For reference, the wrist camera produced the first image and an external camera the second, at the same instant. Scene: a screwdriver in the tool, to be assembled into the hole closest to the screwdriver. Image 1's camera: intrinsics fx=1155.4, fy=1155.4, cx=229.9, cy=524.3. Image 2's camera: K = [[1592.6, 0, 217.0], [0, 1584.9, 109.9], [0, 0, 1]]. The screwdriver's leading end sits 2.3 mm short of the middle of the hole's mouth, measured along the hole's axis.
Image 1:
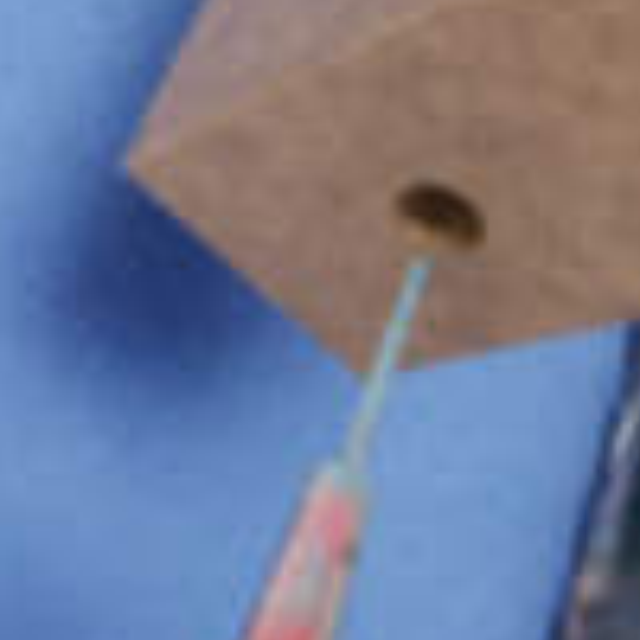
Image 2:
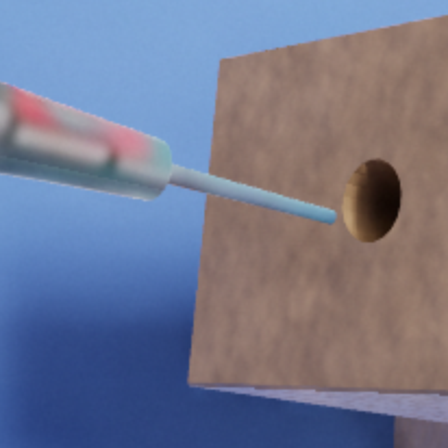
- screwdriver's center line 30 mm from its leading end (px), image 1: (295, 621)
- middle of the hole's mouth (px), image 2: (372, 200)
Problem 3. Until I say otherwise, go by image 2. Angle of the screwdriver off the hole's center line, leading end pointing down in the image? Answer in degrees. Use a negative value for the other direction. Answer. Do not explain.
1
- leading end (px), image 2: (331, 217)
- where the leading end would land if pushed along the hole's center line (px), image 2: (350, 222)
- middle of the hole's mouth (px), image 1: (440, 218)
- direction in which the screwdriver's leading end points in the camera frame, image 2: [0.74, 0.23, 0.64]
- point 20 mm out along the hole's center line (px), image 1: (359, 447)
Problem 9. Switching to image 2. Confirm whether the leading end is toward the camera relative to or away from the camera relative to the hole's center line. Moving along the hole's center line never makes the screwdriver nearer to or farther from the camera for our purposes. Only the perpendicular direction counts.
away
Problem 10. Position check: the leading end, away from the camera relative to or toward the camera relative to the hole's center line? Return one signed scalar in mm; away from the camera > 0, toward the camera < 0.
1.8
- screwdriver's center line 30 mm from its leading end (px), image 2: (36, 138)
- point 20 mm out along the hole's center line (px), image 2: (188, 152)
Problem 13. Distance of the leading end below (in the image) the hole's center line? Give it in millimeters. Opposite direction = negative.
2.2
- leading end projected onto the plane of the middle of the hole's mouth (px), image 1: (430, 240)
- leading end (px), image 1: (421, 264)
